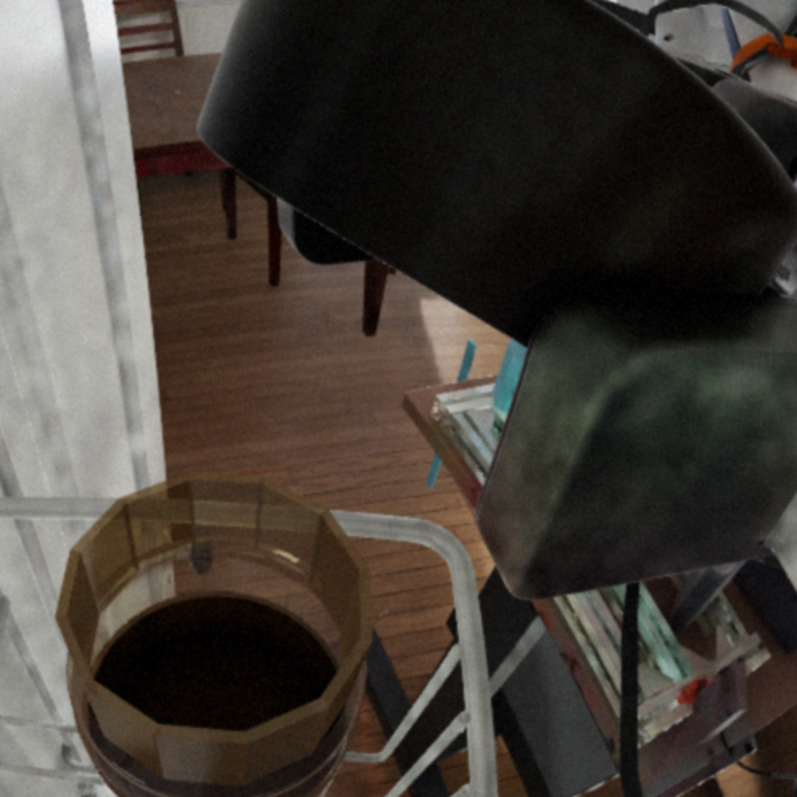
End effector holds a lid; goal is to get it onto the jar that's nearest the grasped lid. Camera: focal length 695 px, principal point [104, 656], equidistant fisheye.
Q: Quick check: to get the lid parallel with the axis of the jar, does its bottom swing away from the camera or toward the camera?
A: away
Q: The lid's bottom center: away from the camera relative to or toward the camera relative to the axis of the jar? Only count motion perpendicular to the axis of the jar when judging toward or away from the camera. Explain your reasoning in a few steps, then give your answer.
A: Bottom at [454, 233], jar at [216, 591]
Gap along the axis ≈ 43.0 mm
Pushed straight on, it lands at [378, 539]
Its miss has a component of 80.5 px away from the camera
Scale that way ≈ 6.69 px/mm
Offset = 80.5 / 6.69 = 12.0 mm
Answer: away
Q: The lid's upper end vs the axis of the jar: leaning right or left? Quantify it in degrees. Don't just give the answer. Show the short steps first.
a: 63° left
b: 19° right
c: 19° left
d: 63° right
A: Bottom at [454, 233]
10 mm back along its center line: [508, 134]
If it were straight, that would be at [473, 125]
The difference has a component of 41.0 px right
At about 12.87 px/mm, that's 41.0 / 12.87 = 3.2 mm
Its upper end leans asin(3.2 / 10) = 19° that way, so its bottom points left
Answer: b
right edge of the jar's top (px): [375, 621]
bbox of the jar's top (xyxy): [57, 471, 373, 742]
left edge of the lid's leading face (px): [200, 122]
